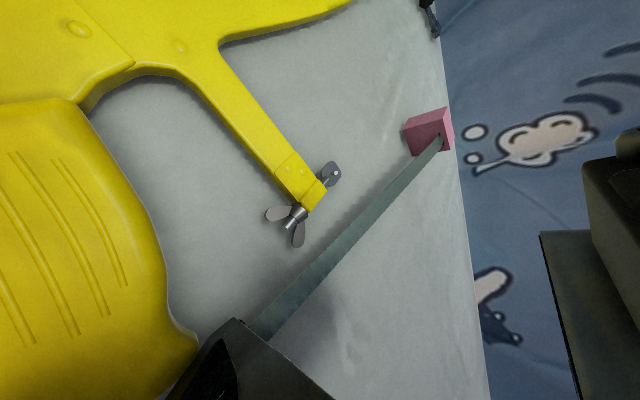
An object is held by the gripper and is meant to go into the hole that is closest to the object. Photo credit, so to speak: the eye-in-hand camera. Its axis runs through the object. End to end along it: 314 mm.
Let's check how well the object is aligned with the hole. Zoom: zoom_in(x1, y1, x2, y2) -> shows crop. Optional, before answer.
zoom_in(380, 80, 480, 180)
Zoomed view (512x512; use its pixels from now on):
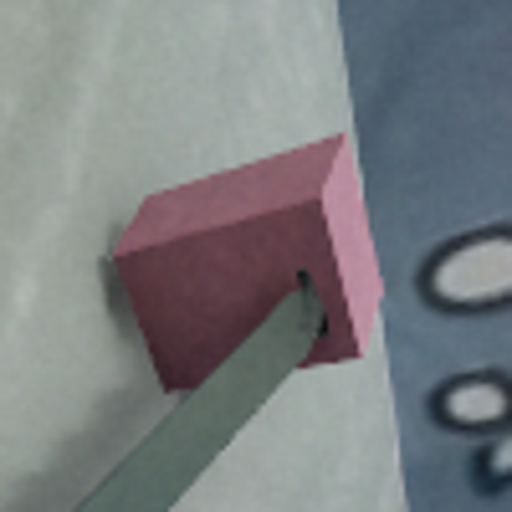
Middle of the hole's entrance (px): (314, 303)
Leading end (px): (311, 312)
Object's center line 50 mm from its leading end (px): (187, 444)
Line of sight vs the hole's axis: 32°
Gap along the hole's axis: 2.7 mm
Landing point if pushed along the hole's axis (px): (314, 303)
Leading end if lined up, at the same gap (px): (311, 311)
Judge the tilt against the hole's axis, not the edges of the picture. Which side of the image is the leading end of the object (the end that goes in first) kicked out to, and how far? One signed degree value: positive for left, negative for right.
-11°
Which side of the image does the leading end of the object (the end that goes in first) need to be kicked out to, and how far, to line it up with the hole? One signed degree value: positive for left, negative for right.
11°
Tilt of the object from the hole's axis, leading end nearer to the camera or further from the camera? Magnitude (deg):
Further, 7°
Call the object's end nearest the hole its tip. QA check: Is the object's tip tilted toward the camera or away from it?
The tip is tilted 7° away from the camera.
